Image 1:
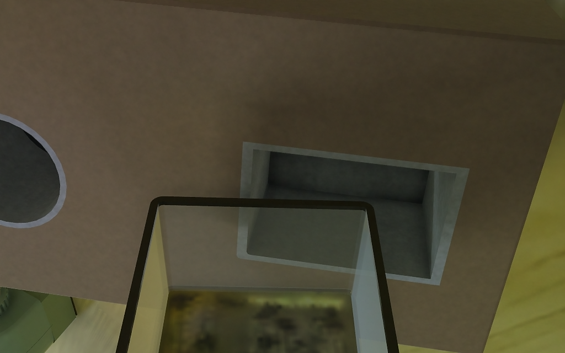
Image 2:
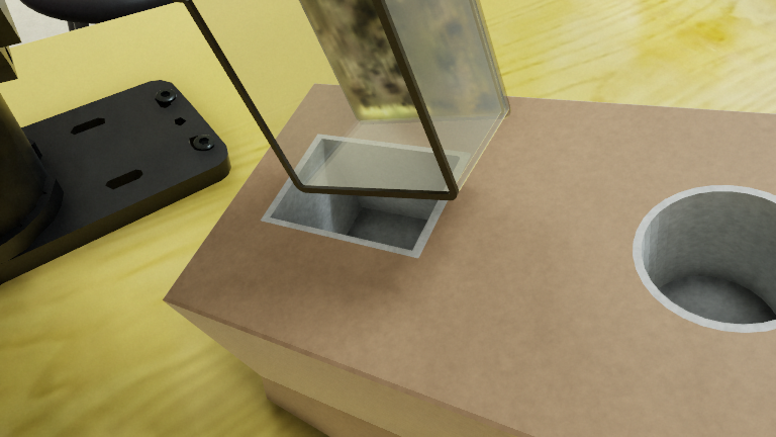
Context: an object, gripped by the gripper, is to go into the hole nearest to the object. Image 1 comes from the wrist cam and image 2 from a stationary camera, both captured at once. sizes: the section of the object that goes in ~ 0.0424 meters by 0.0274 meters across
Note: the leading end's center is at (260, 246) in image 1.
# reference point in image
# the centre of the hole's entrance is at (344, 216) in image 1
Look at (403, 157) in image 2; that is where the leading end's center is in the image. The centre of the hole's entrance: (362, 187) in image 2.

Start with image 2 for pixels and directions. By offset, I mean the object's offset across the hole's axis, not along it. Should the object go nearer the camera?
No
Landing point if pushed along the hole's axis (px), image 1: (270, 209)

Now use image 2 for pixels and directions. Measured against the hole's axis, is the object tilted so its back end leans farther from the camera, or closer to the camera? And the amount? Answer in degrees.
Farther, 13 degrees

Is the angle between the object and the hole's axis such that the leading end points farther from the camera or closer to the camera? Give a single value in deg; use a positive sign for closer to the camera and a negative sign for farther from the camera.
13
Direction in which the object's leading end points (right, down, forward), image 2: [0.37, 0.73, 0.58]
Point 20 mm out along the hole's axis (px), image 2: (330, 132)
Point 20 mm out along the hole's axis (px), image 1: (339, 273)
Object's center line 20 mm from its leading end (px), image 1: (257, 327)
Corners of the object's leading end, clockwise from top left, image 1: (151, 193), (370, 199), (353, 291), (163, 287)
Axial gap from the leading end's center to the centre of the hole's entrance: 13.8 mm

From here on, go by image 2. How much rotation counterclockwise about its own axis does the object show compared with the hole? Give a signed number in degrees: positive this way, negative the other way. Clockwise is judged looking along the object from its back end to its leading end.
1
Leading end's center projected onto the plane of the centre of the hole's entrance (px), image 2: (420, 195)
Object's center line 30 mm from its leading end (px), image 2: (347, 30)

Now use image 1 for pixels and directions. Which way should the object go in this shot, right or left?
It should go right.

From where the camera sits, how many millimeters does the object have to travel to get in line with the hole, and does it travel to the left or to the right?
16.5 mm, to the right
